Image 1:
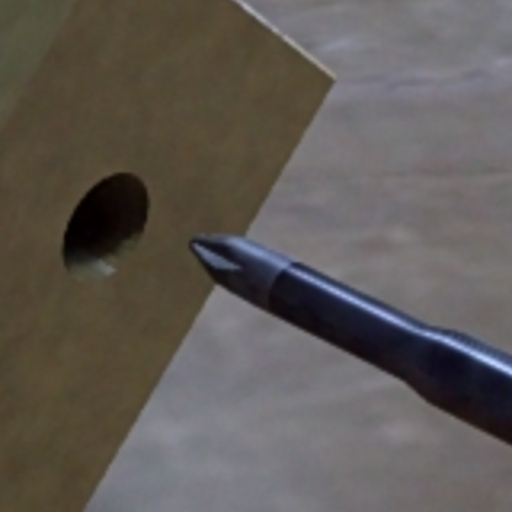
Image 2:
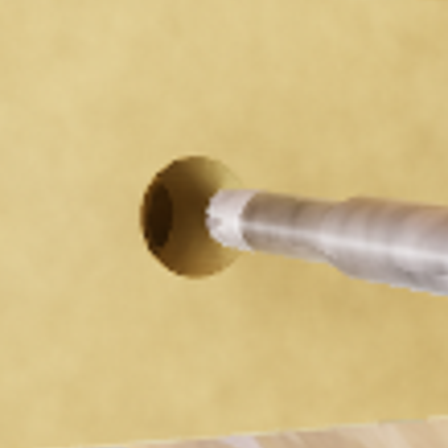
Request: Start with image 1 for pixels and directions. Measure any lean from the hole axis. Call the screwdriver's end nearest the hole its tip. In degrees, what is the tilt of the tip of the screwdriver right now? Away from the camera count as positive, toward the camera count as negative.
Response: +3°
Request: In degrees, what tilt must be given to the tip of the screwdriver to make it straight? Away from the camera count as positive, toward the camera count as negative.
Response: -3°
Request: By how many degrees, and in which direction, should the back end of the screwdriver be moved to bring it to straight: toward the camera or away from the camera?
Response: 3°, away from the camera
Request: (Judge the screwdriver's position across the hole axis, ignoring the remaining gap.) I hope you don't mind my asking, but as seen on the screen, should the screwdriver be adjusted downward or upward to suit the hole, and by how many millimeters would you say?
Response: Downward, 3 mm
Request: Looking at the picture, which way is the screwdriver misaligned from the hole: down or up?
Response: Up
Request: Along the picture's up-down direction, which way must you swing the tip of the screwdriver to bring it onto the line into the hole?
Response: Upward
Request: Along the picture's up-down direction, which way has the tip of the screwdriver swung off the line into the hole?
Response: Downward
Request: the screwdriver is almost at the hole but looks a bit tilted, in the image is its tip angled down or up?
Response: its tip is angled down.
